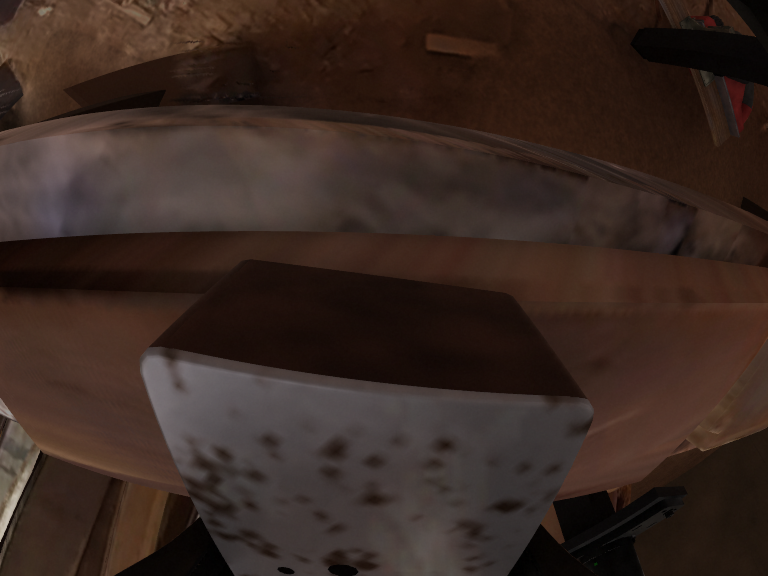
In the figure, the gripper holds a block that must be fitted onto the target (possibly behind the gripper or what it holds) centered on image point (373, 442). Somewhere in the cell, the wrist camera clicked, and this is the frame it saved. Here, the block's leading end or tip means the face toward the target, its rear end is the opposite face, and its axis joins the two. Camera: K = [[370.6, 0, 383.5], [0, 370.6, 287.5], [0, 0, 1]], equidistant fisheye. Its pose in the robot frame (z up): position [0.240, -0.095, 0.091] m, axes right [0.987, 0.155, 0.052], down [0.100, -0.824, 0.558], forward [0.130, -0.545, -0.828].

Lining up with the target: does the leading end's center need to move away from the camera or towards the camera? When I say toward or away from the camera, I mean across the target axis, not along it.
Away
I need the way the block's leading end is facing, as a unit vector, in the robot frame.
[0.09, -0.20, -0.98]
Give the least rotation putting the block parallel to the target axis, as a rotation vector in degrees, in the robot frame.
[12, 5, 0]
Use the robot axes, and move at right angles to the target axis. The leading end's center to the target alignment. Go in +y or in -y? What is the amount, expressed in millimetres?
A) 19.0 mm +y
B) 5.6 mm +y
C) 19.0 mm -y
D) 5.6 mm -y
D
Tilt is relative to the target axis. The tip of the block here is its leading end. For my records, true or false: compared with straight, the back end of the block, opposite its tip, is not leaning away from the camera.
True
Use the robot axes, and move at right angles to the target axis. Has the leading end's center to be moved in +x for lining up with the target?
Yes
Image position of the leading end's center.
x=372, y=481
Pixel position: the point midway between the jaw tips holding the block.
x=371, y=500
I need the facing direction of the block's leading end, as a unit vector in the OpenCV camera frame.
[0.01, -0.37, 0.93]
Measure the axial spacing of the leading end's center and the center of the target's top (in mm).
17.2
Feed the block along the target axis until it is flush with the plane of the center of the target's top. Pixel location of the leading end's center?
x=370, y=433
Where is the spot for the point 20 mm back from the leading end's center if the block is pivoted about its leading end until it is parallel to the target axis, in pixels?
x=374, y=545
